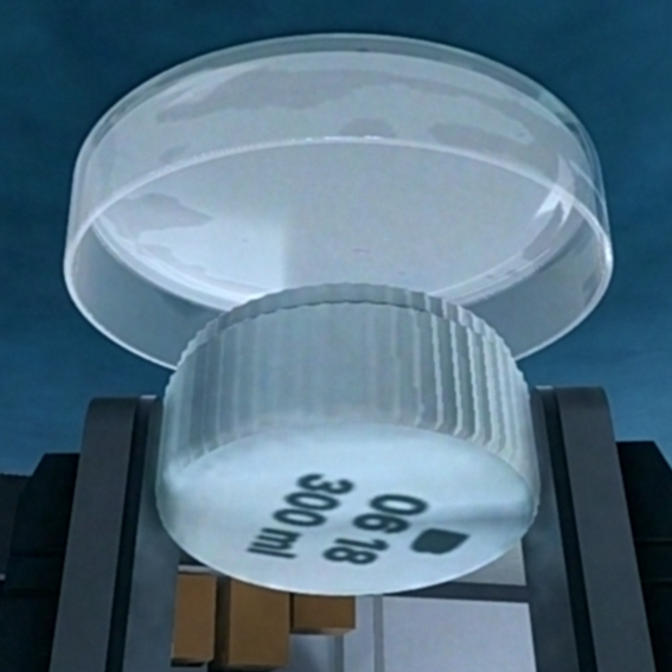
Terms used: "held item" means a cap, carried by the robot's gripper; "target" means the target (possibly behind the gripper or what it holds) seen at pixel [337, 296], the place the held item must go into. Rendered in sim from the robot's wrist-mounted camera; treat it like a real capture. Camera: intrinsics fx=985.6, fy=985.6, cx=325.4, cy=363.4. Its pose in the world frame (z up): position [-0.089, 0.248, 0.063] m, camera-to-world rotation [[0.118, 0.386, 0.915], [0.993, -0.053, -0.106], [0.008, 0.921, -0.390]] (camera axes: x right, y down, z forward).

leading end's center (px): [345, 389]
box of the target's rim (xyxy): [71, 143, 600, 390]
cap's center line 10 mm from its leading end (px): [347, 464]
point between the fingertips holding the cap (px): [347, 469]
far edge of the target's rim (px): [339, 390]
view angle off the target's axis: 63°
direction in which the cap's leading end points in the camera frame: [0.00, -0.81, 0.58]
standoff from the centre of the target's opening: 9 mm
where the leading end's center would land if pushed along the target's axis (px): [344, 322]
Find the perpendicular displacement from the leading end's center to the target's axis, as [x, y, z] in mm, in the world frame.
[-6.7, -0.1, 0.0]
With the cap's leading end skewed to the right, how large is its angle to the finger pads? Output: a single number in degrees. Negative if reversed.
0
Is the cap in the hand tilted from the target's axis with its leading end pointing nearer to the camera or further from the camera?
further
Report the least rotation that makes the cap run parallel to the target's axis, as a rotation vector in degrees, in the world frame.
[1, 12, 0]
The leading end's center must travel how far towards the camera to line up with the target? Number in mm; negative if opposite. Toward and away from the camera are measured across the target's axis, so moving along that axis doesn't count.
7
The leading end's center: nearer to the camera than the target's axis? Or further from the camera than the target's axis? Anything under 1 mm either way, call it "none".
further
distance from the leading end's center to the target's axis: 7 mm
